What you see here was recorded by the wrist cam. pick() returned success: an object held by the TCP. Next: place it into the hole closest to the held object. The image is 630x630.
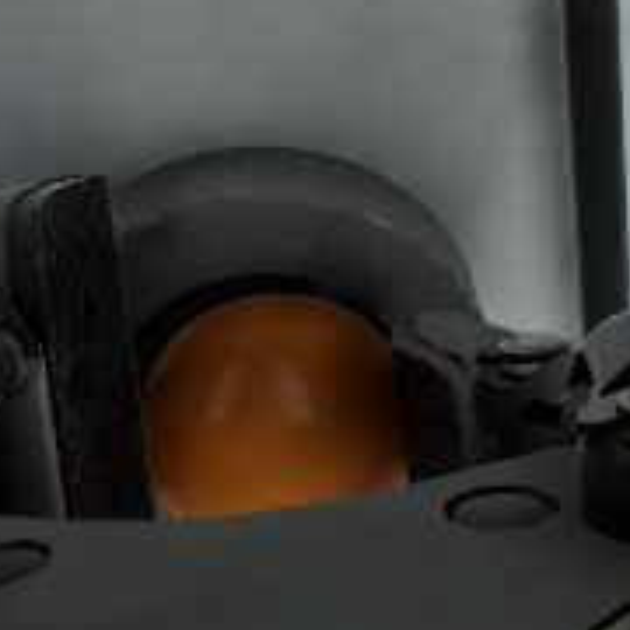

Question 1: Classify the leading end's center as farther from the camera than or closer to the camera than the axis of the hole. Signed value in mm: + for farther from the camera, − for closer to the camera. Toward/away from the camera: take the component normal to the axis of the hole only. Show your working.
Leading end at (276, 401), hole at (261, 399)
Gap along the axis ≈ 2.5 mm
Pushed straight in, it lands at (275, 386)
Its miss has a component of 11.4 px closer to the camera
Scale that way ≈ 7.13 px/mm
Offset = 11.4 / 7.13 = 1.6 mm
So: -1.6
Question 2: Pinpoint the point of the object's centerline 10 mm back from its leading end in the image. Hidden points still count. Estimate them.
(281, 463)
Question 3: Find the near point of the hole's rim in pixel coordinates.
(252, 273)
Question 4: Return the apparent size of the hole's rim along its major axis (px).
300
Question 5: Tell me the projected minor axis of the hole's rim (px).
239
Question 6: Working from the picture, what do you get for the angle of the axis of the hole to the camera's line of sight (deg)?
40
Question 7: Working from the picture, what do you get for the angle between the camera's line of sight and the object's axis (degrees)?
39
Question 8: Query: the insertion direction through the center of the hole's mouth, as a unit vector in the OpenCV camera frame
[-0.01, -0.40, 0.91]
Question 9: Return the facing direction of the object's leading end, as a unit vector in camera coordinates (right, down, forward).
[-0.02, -0.39, 0.92]
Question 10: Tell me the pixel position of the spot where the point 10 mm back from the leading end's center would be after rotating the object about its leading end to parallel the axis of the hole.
(281, 465)
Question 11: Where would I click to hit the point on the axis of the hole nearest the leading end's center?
(262, 414)
